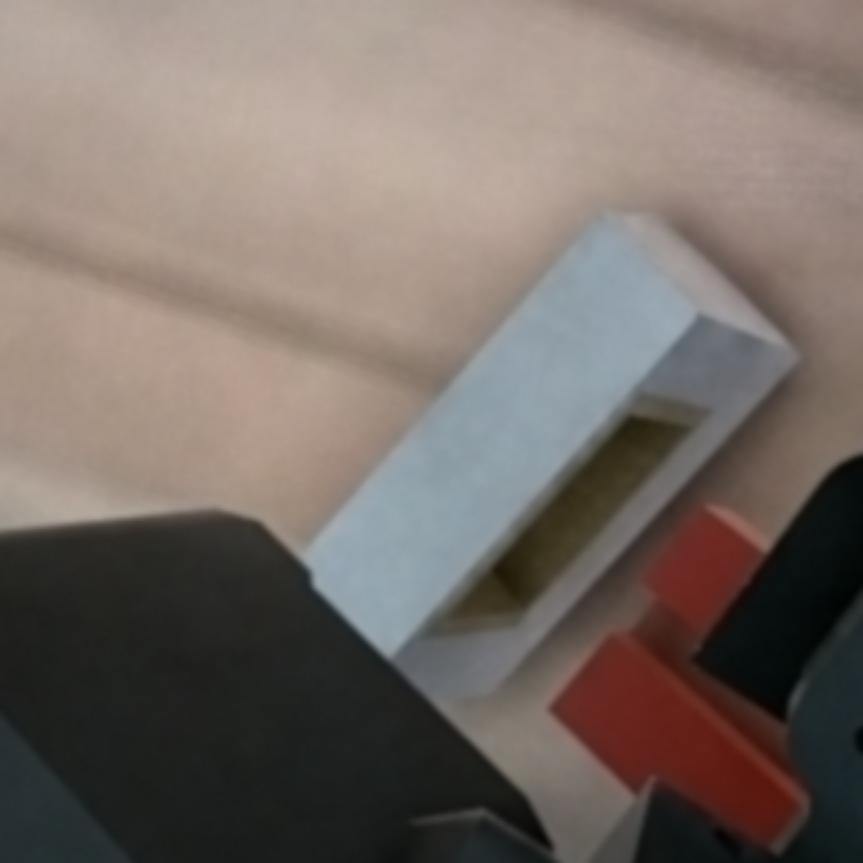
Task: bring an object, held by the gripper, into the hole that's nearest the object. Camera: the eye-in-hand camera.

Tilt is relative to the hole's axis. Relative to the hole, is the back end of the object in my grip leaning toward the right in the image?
Yes
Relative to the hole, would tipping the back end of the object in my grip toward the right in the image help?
No
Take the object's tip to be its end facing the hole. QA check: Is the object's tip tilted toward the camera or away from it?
The tip is tilted 3° toward the camera.
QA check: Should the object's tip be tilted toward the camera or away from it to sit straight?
The tip should be tilted 3° away from the camera.
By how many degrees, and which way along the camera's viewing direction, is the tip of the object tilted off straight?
3° toward the camera
